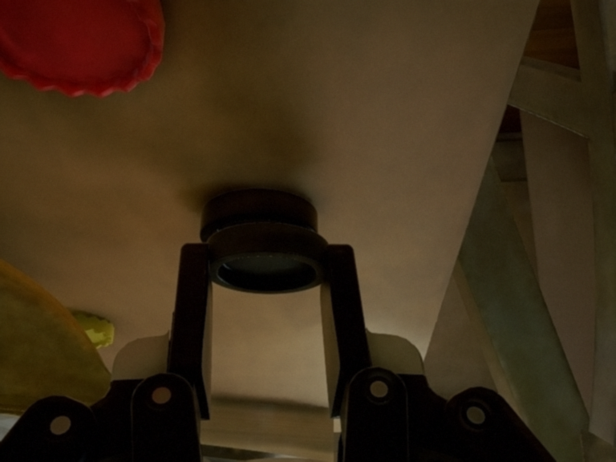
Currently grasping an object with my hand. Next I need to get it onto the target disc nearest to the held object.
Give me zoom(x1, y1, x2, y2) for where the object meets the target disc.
zoom(110, 80, 400, 370)
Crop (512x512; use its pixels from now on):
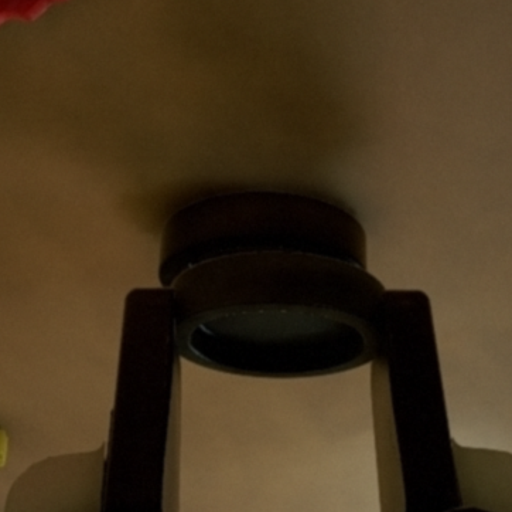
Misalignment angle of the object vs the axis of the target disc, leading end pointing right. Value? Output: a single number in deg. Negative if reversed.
0.7
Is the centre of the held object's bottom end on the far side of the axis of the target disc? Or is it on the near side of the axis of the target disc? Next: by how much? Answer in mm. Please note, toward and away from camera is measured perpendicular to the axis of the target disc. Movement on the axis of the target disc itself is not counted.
6.3 mm to the near side
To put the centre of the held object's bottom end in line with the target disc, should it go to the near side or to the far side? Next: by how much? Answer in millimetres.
6.3 mm to the far side
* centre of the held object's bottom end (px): (278, 295)
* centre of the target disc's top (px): (263, 282)
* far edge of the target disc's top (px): (263, 322)
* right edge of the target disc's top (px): (368, 284)
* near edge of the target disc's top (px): (263, 236)
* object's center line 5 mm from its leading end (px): (278, 328)
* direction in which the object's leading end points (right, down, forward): [0.00, -0.91, 0.41]
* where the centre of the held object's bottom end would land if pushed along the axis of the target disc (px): (279, 265)
